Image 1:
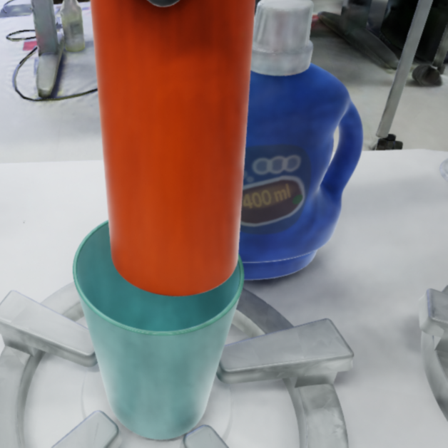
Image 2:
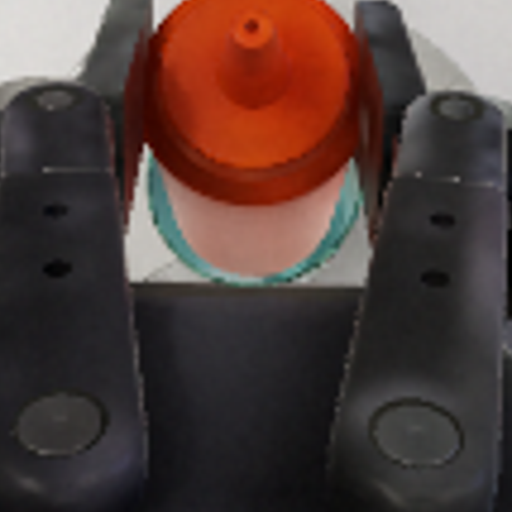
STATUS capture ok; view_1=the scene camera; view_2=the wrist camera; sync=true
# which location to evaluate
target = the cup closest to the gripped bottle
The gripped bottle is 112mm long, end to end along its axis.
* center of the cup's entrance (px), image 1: (156, 263)
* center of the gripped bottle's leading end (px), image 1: (173, 254)
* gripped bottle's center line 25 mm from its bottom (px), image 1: (172, 178)
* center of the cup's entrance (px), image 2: (254, 175)
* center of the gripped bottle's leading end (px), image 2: (253, 194)
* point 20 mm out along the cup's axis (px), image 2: (244, 158)
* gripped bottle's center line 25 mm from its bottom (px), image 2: (253, 170)
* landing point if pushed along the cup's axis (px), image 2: (255, 196)
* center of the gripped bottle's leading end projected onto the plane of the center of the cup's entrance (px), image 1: (172, 263)
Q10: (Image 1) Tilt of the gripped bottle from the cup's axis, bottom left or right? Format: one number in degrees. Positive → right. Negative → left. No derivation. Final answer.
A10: 1
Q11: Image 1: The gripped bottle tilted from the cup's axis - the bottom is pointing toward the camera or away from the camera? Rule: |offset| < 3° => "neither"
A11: toward
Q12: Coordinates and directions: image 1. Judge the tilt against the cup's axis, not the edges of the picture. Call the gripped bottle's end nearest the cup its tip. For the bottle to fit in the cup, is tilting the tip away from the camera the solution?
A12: Yes
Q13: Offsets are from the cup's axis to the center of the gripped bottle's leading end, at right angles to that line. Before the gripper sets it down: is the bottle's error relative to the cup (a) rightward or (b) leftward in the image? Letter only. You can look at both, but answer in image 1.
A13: a
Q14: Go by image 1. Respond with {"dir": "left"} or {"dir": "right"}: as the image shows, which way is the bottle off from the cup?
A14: {"dir": "right"}
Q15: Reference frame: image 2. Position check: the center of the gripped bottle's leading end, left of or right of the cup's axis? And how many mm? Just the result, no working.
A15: 0.3 mm right
